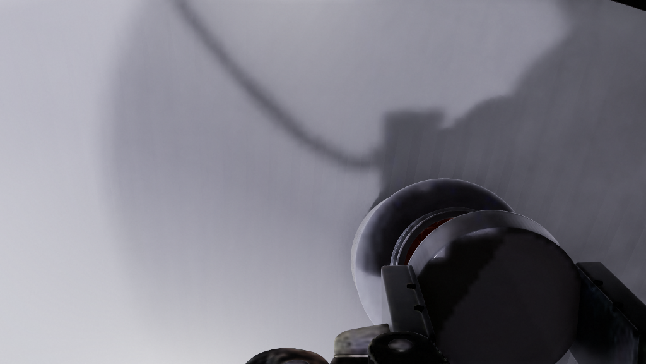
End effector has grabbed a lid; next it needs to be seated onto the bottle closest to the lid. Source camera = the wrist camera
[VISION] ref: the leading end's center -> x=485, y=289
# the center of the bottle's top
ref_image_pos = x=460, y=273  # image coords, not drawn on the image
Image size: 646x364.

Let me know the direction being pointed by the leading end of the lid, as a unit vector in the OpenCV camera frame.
[-0.01, -0.28, 0.96]
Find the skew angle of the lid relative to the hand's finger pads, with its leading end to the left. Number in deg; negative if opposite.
0
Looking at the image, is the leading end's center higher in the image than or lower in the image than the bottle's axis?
Lower
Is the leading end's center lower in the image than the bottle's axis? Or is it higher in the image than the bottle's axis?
Lower
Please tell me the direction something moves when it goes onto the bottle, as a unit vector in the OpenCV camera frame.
[0.02, 0.07, 1.00]
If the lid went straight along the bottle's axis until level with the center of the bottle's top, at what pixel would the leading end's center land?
x=465, y=281
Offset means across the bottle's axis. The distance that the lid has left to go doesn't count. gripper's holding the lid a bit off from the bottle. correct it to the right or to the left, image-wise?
to the left
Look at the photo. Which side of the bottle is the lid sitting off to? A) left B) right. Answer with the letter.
B
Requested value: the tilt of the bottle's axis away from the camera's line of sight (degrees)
11 deg
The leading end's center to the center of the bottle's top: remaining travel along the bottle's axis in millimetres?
Can't tell exactly from nearly end-on: about 8 to 29 mm. A side view would help.
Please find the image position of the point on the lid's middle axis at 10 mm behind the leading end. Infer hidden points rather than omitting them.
x=496, y=308
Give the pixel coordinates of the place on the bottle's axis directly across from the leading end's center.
x=479, y=280
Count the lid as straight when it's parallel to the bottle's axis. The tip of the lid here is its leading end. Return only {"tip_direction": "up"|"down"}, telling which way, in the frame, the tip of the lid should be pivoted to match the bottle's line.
{"tip_direction": "down"}
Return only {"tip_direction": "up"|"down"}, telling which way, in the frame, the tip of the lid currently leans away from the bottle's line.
{"tip_direction": "up"}
